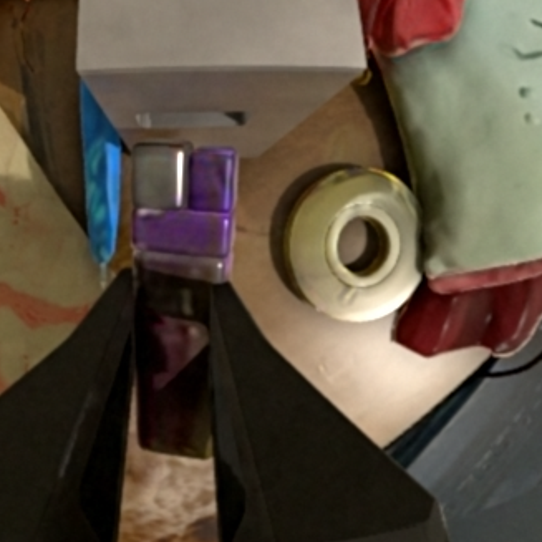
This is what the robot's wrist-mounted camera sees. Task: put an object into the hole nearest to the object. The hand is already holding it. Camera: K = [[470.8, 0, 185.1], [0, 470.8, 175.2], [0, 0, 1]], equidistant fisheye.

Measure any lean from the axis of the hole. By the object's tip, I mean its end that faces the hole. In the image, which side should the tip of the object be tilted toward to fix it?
Left
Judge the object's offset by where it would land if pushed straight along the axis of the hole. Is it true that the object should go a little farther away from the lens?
Yes
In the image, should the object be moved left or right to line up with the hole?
Right
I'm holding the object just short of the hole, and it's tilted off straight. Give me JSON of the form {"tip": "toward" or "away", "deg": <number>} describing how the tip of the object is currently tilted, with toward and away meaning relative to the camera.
{"tip": "toward", "deg": 15}
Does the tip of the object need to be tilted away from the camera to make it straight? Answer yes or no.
yes
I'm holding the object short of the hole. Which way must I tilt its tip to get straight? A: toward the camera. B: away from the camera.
B
